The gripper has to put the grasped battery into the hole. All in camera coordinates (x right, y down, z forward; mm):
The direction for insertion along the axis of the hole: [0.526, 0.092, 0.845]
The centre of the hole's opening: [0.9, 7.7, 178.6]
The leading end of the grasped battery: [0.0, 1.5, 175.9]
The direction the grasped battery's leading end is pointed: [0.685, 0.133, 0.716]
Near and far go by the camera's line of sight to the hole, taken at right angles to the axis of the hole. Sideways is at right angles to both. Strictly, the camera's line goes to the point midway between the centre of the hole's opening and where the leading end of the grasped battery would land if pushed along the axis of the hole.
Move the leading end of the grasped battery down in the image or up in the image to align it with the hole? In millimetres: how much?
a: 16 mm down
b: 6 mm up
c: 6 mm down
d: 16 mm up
c

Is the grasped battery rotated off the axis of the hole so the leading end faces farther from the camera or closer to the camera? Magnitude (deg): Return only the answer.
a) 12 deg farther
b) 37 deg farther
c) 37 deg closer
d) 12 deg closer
d

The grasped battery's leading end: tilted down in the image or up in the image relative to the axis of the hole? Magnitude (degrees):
Down, 1 deg
